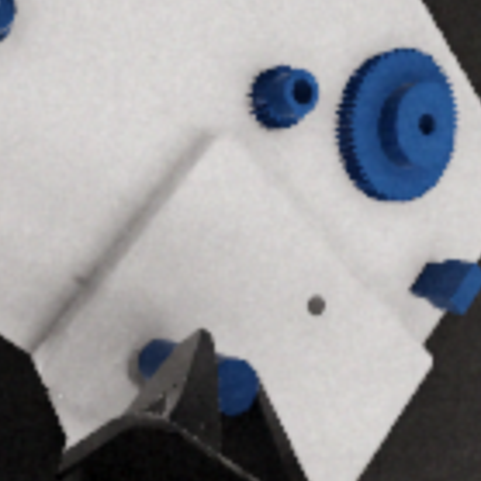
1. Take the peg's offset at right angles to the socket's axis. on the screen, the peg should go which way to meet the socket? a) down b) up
a

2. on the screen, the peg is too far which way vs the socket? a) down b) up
b

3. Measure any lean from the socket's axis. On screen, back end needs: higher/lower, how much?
Lower, 6.2°

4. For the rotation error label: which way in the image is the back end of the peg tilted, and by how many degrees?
Right, 3.1°
